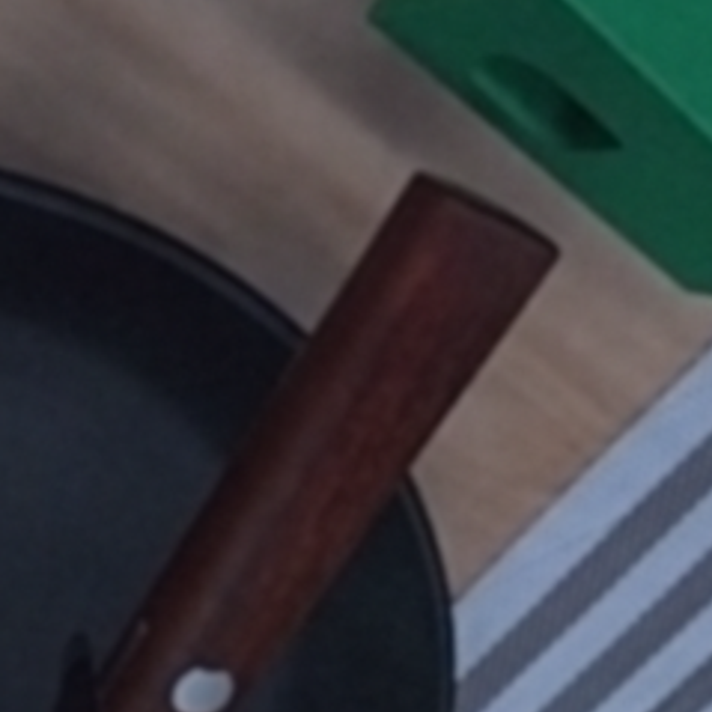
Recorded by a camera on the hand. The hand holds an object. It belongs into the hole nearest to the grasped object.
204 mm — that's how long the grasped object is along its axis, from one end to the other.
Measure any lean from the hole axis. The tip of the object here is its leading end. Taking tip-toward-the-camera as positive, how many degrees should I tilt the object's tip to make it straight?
-20 degrees

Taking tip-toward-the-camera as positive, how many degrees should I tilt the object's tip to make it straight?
-20 degrees

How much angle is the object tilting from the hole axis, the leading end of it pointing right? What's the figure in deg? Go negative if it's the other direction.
+5

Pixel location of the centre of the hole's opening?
(538, 104)

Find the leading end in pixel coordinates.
(489, 200)

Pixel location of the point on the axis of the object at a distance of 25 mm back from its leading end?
(359, 395)

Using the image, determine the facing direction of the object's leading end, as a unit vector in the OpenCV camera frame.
[0.51, -0.84, -0.18]

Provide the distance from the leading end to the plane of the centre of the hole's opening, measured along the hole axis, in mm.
12.0

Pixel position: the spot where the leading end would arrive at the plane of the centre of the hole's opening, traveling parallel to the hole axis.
(541, 104)

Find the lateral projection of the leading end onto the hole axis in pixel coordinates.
(487, 200)
